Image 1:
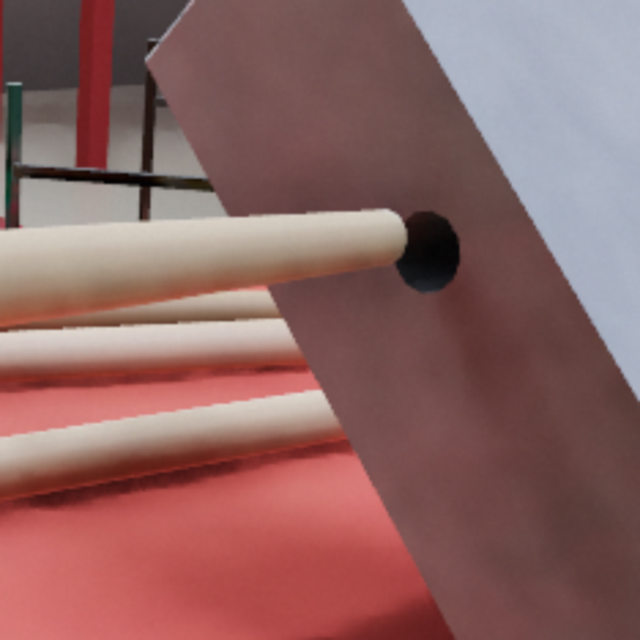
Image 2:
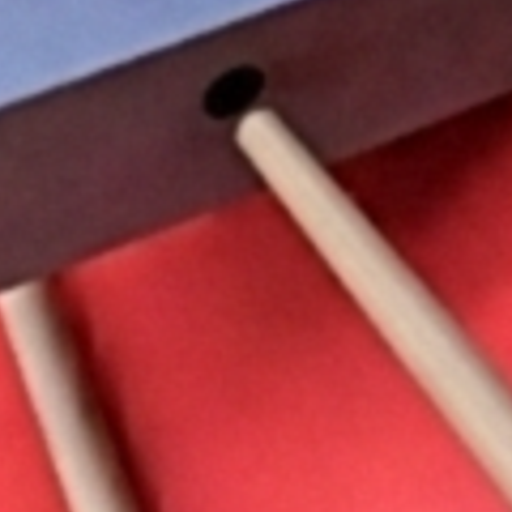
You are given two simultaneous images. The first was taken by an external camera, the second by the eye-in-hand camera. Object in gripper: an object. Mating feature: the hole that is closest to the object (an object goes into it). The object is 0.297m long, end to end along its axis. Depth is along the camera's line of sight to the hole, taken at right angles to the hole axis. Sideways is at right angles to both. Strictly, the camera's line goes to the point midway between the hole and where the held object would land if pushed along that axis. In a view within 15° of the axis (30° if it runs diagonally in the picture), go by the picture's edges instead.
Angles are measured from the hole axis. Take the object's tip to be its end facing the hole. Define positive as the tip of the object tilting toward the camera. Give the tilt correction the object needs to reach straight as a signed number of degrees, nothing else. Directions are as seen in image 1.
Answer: 5
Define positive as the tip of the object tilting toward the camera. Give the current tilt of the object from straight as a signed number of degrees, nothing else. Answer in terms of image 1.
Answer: -5
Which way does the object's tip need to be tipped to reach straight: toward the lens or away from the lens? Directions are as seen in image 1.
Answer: Toward the lens, by 5°.
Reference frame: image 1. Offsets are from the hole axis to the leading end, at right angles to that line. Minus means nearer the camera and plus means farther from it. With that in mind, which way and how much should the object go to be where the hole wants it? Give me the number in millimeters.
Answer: +1 mm
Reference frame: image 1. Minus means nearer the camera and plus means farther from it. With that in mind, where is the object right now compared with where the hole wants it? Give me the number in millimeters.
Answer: -1 mm
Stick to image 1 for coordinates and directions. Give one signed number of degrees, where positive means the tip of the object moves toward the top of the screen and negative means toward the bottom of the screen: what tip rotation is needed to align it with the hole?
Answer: 2
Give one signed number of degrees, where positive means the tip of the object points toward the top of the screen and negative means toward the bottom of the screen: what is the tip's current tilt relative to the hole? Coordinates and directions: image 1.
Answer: -2
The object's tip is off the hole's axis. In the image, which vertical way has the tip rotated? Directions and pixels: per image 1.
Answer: Down
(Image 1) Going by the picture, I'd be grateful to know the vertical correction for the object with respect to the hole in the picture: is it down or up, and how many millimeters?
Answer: Down, 2 mm
